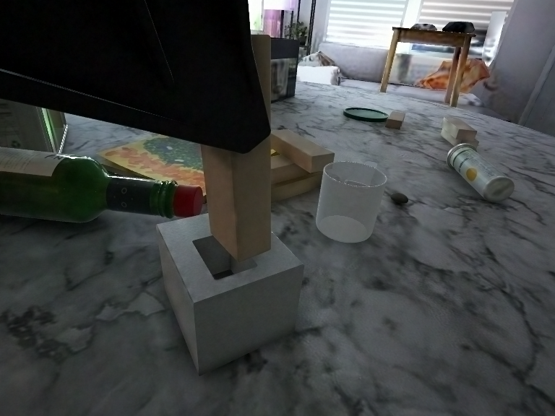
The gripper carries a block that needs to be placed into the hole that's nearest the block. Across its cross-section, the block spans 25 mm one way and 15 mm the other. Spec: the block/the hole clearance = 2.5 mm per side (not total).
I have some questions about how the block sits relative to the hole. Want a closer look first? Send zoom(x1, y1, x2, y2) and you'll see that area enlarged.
zoom(160, 130, 400, 370)
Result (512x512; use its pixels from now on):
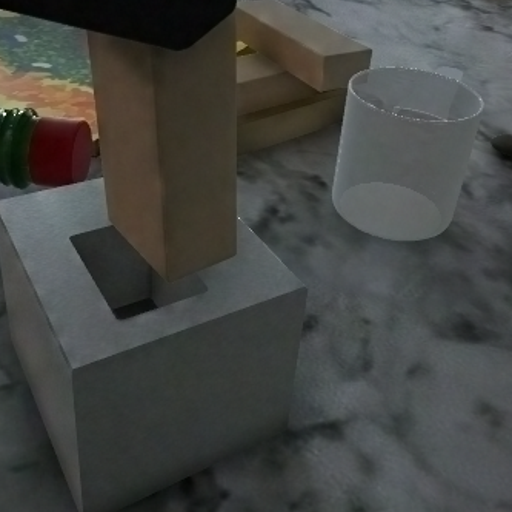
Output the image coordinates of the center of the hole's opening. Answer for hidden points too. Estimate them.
(136, 262)
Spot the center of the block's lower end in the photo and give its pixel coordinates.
(170, 238)
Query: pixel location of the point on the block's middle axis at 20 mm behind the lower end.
(164, 146)
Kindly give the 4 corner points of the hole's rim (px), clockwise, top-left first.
(67, 236), (150, 215), (210, 290), (117, 321)
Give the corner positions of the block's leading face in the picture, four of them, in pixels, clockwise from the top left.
(107, 221), (171, 198), (238, 256), (168, 286)
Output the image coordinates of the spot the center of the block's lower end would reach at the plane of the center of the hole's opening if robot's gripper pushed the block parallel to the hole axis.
(169, 288)
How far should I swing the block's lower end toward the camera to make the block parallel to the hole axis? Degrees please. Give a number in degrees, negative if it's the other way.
-1.1
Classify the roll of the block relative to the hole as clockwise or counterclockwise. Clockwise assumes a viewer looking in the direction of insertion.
Counterclockwise
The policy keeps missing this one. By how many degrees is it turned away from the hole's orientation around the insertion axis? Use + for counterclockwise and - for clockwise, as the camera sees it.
4.5°
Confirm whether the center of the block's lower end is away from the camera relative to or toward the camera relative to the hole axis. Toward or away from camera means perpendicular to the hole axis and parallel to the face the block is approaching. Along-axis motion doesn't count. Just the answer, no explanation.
Toward
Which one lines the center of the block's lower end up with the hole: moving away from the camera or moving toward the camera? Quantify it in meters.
0.0086 m away
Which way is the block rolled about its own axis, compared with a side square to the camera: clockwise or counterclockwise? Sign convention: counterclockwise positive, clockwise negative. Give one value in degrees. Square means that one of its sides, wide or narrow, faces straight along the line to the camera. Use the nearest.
27.6
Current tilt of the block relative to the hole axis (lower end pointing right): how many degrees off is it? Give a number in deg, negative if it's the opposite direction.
3.7
